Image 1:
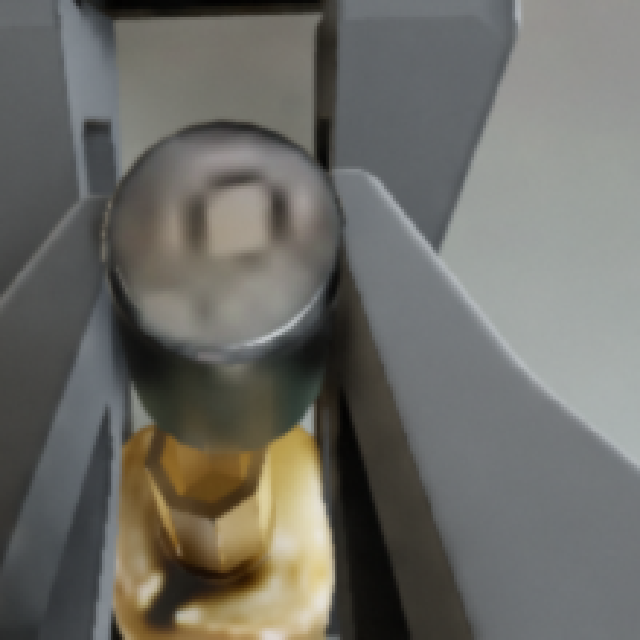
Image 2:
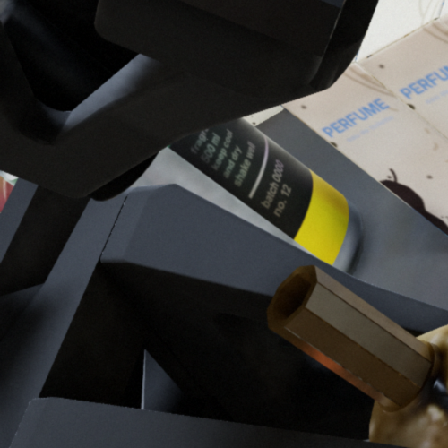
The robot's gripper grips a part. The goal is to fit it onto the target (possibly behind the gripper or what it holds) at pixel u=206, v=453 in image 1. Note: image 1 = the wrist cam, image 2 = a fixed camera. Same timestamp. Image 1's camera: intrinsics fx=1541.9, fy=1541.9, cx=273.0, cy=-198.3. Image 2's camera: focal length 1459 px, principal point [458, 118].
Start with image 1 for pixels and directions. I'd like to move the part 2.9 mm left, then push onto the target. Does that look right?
No. Tilt the part's rear end 3° toward the top of the picture, pivoting on its leading end. Then make that move, and slide it straight on.
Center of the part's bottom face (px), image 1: [227, 351]
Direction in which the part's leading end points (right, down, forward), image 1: [-0.02, 0.55, 0.83]
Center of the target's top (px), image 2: [291, 296]
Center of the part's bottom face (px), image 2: [132, 160]
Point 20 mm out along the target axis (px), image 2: [193, 226]
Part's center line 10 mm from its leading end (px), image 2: [80, 118]
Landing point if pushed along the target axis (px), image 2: [298, 280]
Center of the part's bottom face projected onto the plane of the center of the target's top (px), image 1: [236, 459]
